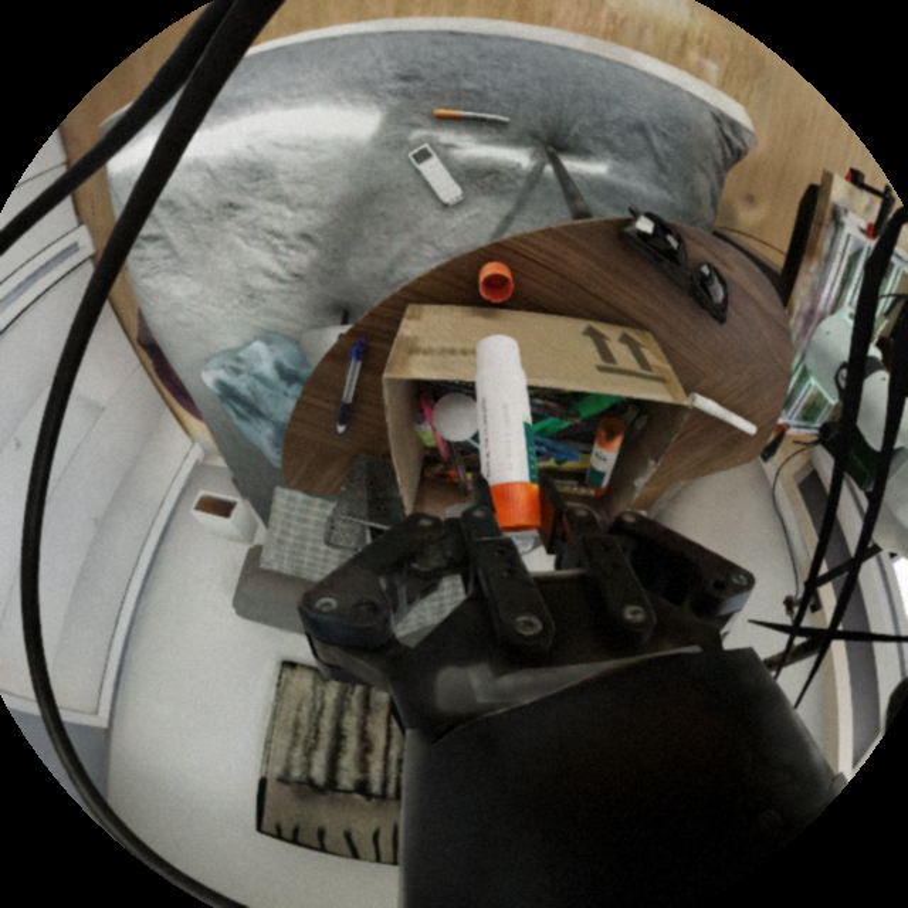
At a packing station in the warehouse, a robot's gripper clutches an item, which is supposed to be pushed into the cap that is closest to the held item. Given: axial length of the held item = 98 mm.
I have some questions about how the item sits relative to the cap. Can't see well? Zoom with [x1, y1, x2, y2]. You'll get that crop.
[340, 210, 640, 510]
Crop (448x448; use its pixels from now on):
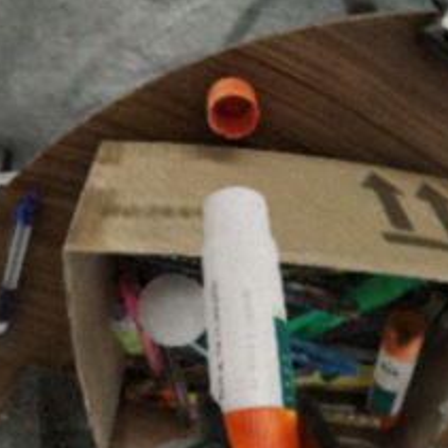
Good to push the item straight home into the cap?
No. Swing the item's rear end 20° closer to the camera, pivoting on its leading end. Shift the item 3.8 mm right and 4.2 mm farther from the camera. Then slide it straight in.
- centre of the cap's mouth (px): (233, 115)
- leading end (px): (234, 206)
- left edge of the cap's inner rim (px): (209, 118)
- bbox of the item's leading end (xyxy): [202, 187, 265, 224]
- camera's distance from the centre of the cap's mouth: 28.3 cm
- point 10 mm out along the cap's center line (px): (234, 123)
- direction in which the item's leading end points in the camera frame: [-0.03, -0.94, 0.34]
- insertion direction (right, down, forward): [0.05, -0.77, 0.63]
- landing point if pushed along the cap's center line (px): (225, 109)
